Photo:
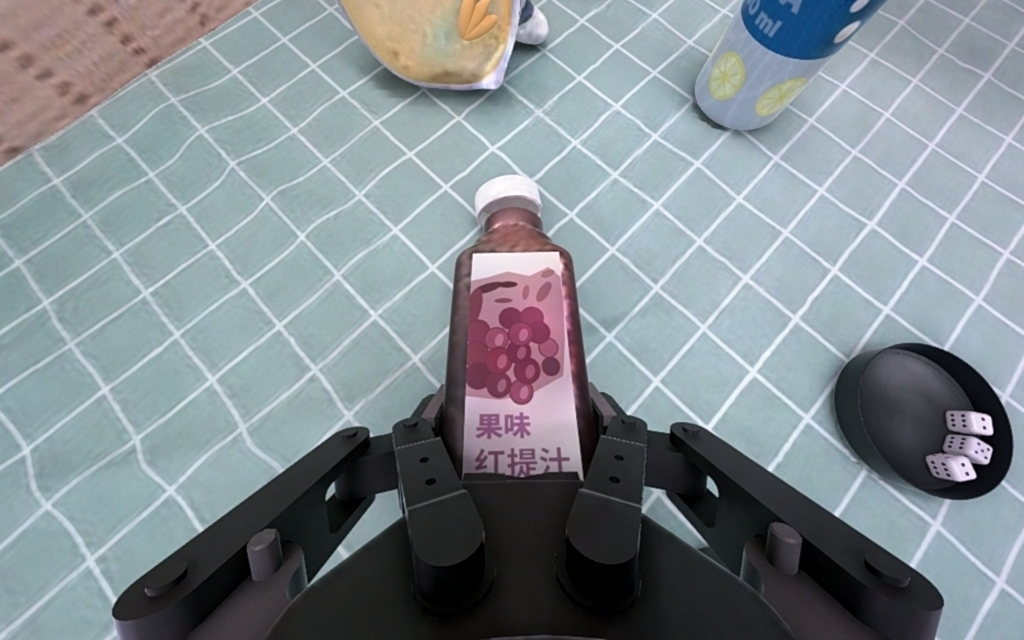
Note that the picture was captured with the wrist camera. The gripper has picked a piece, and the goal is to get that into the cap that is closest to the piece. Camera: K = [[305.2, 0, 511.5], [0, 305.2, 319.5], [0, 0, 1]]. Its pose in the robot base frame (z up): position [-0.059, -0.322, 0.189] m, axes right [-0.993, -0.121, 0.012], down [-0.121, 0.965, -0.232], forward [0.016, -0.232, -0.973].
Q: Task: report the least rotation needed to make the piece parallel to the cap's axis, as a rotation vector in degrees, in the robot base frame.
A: [-13, -4, 8]
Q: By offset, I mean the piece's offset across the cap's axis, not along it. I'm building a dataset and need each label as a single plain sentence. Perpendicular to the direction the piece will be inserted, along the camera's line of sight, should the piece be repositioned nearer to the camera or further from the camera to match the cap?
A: It should be repositioned further from the camera.
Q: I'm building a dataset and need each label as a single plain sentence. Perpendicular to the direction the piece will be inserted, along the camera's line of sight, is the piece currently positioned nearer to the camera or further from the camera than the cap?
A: It is positioned nearer to the camera.
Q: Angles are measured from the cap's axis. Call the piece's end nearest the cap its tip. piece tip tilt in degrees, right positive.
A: 6
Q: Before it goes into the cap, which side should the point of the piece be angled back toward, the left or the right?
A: It should be angled back toward the left.
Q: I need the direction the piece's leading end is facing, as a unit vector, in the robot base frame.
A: [0.13, -0.96, -0.24]
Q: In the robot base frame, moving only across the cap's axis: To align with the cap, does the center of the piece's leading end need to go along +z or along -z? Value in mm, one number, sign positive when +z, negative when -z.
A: -3
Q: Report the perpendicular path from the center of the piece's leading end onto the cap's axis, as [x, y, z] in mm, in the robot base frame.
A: [0.4, 0.1, -3.0]
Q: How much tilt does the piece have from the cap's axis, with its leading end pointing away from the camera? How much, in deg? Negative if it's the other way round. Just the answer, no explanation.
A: 15
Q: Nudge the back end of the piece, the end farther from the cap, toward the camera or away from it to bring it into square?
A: Away from it
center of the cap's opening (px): [509, 215]
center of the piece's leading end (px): [513, 229]
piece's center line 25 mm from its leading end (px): [514, 263]
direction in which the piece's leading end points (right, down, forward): [-0.02, -0.89, 0.46]
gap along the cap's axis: 12 mm
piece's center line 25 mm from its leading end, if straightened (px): [520, 268]
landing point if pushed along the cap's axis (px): [510, 213]
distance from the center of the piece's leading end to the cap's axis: 3 mm
